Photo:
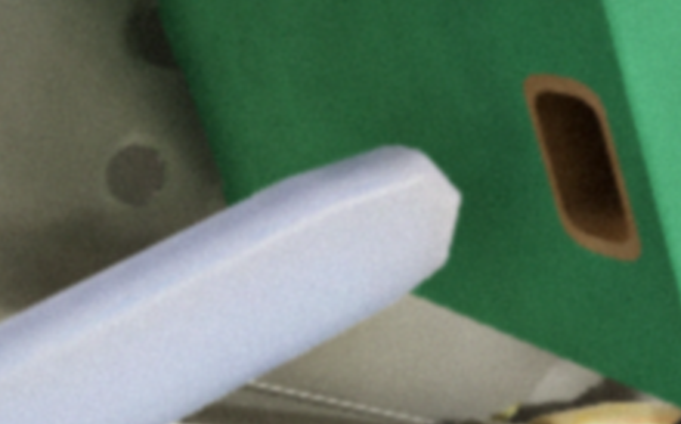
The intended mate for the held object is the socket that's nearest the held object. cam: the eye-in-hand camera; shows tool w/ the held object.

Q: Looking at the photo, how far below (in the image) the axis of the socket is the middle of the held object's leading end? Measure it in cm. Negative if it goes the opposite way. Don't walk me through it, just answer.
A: -0.5
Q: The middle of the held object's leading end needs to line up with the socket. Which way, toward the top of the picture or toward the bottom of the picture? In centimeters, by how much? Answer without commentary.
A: down, 0.5 cm
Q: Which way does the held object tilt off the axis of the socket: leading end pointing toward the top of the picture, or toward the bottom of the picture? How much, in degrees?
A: up, 1°
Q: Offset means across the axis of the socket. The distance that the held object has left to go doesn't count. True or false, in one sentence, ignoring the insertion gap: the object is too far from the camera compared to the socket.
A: True, it is too far from the camera.
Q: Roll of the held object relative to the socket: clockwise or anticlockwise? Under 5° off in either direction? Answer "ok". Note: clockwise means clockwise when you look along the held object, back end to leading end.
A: ok
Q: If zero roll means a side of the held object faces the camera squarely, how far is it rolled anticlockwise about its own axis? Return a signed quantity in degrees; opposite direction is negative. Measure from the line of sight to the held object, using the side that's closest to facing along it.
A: -22
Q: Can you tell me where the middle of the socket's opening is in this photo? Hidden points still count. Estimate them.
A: [581, 167]
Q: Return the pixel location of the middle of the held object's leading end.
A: [442, 181]
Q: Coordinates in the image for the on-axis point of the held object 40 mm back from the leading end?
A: [58, 385]
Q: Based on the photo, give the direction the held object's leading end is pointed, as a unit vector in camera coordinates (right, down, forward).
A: [0.85, -0.44, 0.28]
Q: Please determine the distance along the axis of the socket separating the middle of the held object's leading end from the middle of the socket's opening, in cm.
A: 0.8 cm
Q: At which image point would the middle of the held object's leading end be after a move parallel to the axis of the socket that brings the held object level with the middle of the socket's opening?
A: [517, 143]
